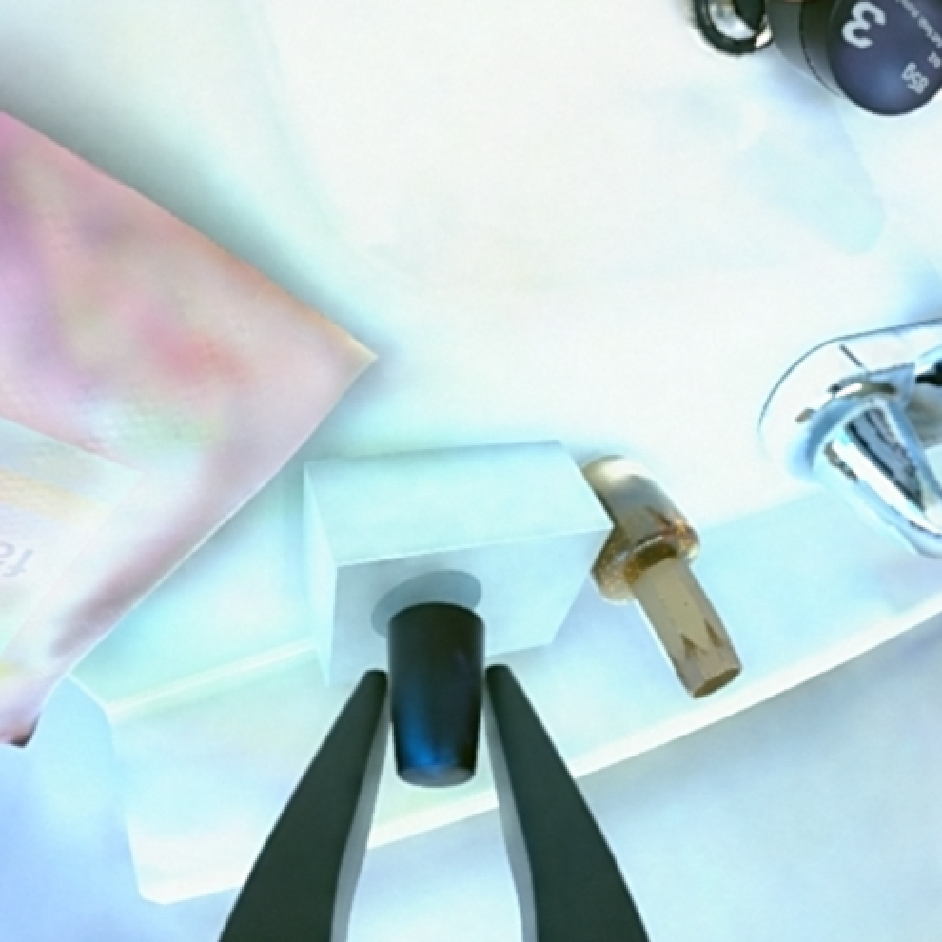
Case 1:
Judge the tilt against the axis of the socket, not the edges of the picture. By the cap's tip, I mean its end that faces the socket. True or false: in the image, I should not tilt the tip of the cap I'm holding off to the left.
False
